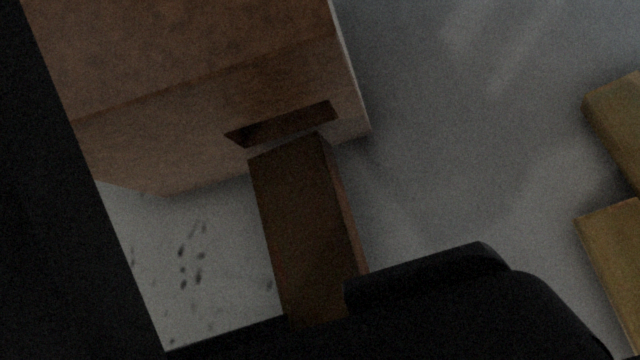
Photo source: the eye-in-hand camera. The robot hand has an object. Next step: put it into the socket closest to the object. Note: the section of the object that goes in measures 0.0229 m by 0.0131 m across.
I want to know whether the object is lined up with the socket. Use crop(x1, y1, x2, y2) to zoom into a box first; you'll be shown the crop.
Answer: crop(90, 10, 440, 360)
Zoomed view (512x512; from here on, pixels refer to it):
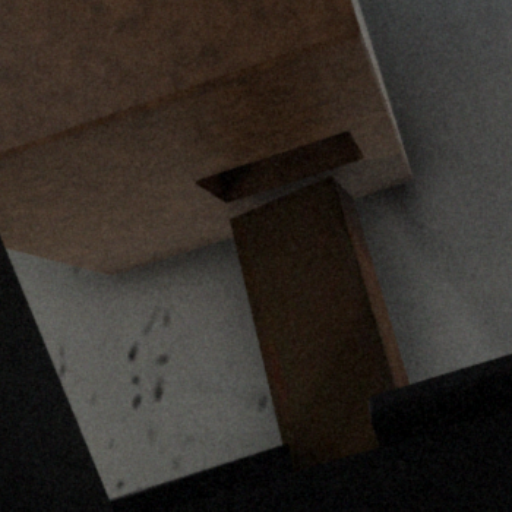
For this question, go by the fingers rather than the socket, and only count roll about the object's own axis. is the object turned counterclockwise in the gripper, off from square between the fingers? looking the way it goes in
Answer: yes
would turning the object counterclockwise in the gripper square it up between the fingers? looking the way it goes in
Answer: no
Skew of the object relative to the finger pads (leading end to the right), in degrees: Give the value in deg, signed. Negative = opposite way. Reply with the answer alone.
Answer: -1
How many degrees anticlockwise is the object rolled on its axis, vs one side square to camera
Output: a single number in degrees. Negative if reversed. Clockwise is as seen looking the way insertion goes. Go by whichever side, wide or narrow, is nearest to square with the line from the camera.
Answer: 16
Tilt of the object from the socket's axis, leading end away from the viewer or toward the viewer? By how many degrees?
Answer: 12° away
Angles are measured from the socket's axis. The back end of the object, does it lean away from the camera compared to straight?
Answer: No
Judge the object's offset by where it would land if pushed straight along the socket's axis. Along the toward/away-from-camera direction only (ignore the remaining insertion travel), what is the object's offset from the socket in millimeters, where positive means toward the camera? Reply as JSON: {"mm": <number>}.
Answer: {"mm": -14}
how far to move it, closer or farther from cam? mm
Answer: closer, 14 mm
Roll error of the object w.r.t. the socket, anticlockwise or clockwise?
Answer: anticlockwise
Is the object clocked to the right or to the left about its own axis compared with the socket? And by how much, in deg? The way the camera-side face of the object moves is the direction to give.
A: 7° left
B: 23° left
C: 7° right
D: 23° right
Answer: A
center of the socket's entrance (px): [283, 169]
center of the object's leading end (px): [292, 207]
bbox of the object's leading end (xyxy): [228, 174, 353, 238]
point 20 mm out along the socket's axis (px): [311, 273]
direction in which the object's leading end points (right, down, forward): [-0.26, -0.88, 0.39]
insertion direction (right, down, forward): [-0.27, -0.94, 0.19]
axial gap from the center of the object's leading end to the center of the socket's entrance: 4 mm
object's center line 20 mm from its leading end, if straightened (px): [318, 304]
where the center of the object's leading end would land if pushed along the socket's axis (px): [287, 190]
